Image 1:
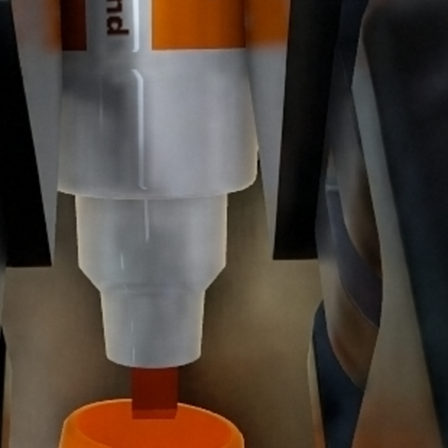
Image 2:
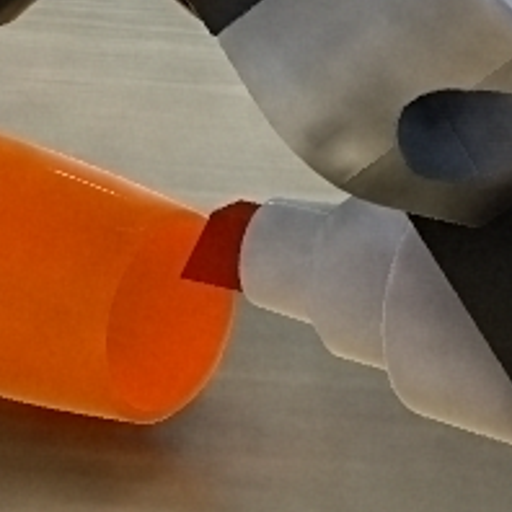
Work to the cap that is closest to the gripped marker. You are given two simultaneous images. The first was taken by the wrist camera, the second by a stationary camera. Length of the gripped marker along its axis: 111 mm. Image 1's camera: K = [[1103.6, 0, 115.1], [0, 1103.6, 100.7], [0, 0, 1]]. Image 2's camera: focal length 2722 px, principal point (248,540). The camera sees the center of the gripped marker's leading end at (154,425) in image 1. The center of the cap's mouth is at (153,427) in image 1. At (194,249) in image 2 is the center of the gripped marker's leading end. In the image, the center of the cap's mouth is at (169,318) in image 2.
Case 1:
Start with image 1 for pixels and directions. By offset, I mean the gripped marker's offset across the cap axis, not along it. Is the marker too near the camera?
Yes
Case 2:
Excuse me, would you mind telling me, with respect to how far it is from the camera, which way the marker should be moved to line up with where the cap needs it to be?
Farther from the camera
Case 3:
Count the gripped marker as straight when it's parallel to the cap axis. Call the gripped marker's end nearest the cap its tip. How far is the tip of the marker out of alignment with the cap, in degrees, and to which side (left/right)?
5 degrees, right
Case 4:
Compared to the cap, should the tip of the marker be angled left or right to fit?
Left.
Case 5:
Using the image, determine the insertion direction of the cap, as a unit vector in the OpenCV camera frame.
[-0.07, 1.00, 0.05]
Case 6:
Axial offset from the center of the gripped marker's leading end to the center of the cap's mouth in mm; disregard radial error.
1.9 mm
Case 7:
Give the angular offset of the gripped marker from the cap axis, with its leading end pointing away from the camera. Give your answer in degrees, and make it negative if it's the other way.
1
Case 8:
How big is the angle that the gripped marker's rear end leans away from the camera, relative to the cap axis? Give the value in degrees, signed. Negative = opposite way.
-1
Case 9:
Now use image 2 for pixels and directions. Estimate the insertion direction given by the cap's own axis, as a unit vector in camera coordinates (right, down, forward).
[-0.78, -0.28, 0.56]
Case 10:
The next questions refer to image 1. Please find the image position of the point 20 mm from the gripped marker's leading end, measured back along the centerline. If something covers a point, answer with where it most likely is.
(150,171)
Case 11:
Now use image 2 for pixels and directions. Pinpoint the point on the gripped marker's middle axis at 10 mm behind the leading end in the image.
(321,277)
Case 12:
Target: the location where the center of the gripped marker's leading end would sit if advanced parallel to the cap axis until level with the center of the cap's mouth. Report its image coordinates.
(172,243)
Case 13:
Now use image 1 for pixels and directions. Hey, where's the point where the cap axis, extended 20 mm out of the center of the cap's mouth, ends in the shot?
(171,187)
